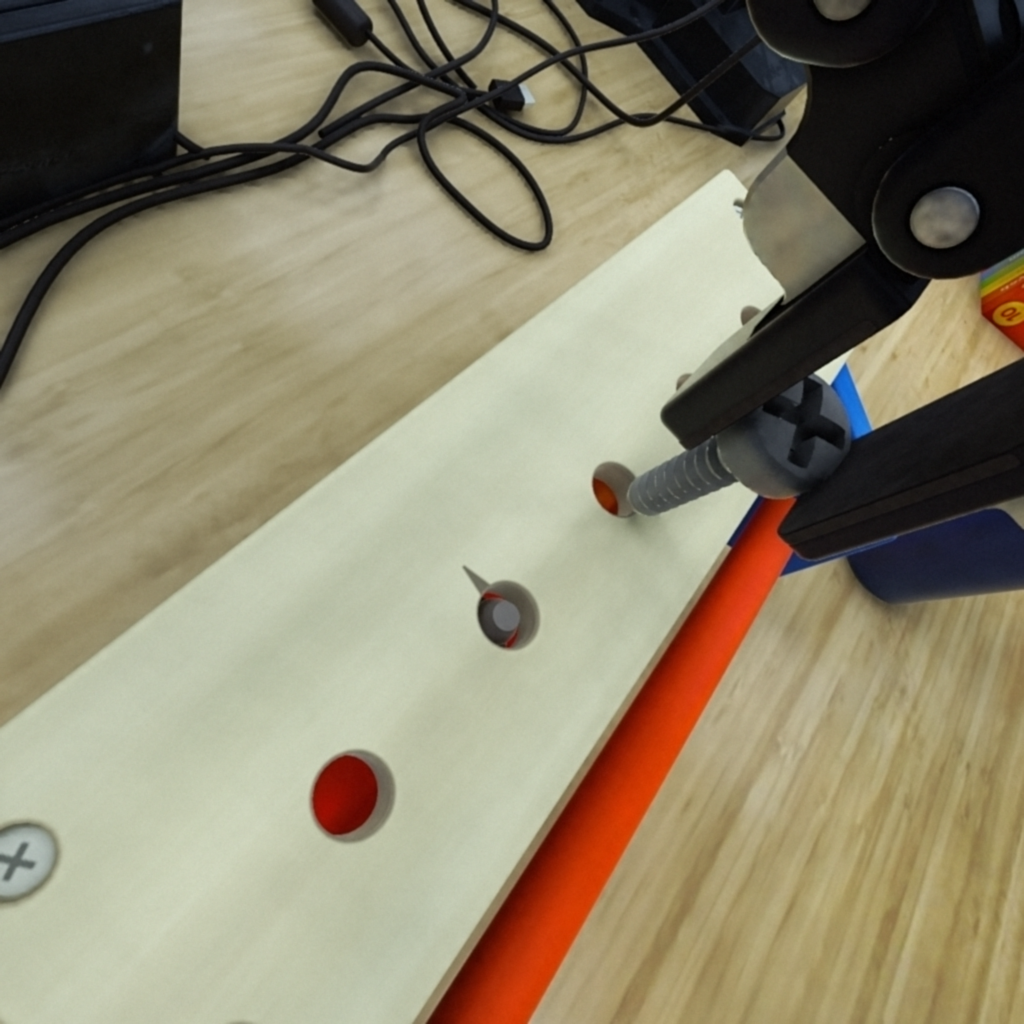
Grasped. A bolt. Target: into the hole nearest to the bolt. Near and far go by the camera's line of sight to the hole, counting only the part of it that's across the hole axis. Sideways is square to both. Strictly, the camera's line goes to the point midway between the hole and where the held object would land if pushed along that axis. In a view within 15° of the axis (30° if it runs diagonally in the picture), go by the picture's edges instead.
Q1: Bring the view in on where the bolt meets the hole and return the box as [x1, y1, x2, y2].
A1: [530, 400, 730, 600]
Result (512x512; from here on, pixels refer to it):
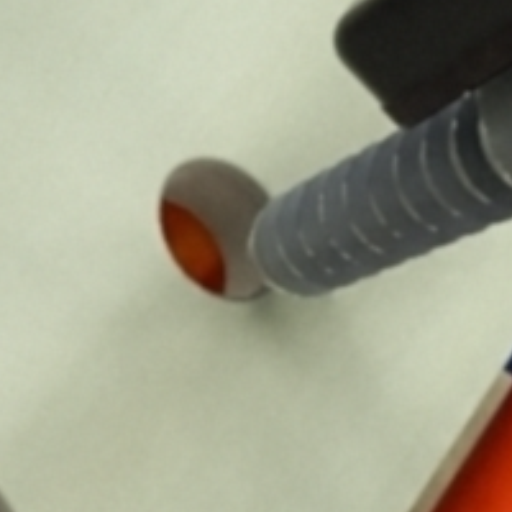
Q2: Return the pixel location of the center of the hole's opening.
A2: (223, 227)
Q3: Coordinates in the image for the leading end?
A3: (276, 256)
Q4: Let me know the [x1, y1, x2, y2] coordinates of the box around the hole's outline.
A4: [163, 162, 282, 295]
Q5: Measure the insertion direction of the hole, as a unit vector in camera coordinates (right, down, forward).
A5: [-0.44, 0.33, 0.83]
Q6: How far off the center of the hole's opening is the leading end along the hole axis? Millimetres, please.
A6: 2.7 mm
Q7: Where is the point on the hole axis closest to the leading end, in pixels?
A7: (241, 216)
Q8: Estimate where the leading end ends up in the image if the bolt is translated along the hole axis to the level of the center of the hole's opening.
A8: (258, 267)
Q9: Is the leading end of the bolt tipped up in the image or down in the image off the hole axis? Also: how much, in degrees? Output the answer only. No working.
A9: up, 2.3°
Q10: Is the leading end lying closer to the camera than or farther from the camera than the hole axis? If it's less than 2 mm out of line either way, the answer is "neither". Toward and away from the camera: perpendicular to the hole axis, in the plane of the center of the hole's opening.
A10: neither
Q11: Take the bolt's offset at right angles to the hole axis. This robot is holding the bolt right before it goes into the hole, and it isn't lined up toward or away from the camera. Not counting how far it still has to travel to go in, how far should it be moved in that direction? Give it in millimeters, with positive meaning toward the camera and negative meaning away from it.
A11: +1.0 mm
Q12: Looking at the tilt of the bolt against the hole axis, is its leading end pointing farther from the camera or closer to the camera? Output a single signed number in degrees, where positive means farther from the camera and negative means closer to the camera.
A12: 11.1
